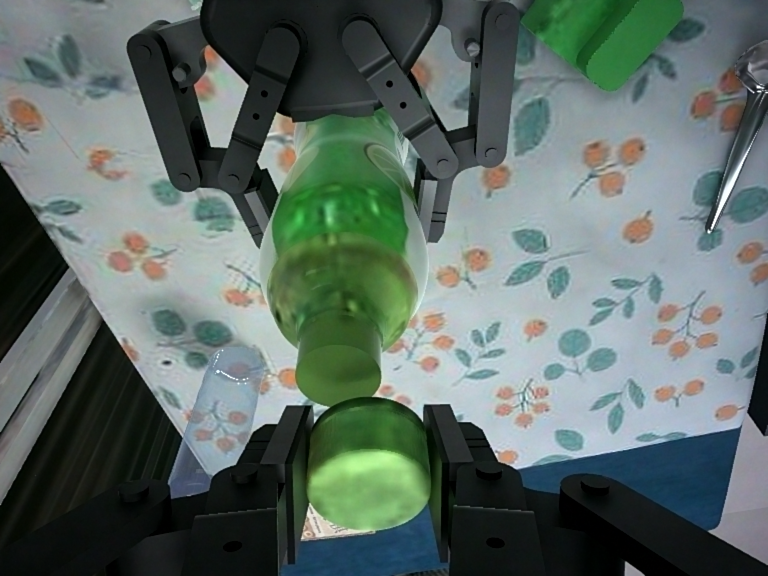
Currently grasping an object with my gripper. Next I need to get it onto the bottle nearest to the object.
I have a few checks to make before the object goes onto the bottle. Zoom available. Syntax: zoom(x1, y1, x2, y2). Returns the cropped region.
zoom(230, 250, 490, 510)
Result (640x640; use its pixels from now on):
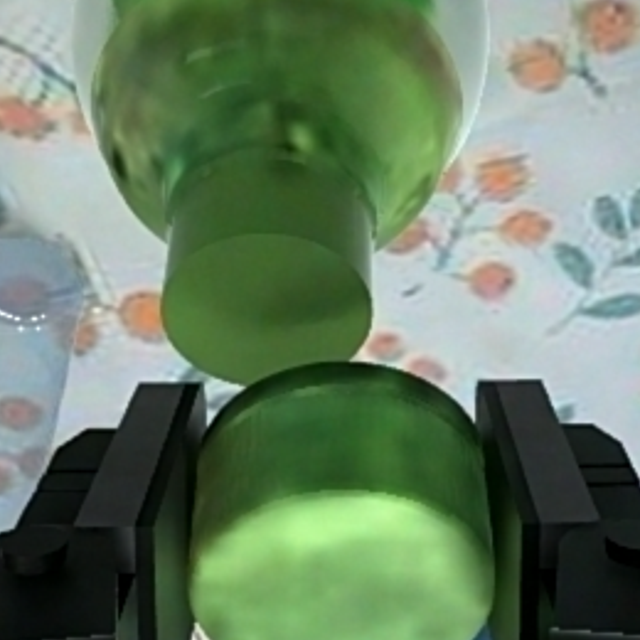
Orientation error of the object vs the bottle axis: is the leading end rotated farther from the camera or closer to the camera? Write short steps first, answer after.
If it were straight, the object would be seen about 50° from end-on
It's seen about 46° from end-on
Its tail end leans 50 - 46 = 4° closer to the camera, so its leading end points farther from the camera
Answer: farther
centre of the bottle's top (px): (267, 314)
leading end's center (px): (342, 467)
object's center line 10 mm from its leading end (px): (342, 542)
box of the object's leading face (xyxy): [197, 359, 485, 564]
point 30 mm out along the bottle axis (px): (253, 523)
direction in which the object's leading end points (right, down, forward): [-0.02, -0.52, 0.85]
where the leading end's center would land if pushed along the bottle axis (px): (342, 315)
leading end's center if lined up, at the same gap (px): (257, 467)
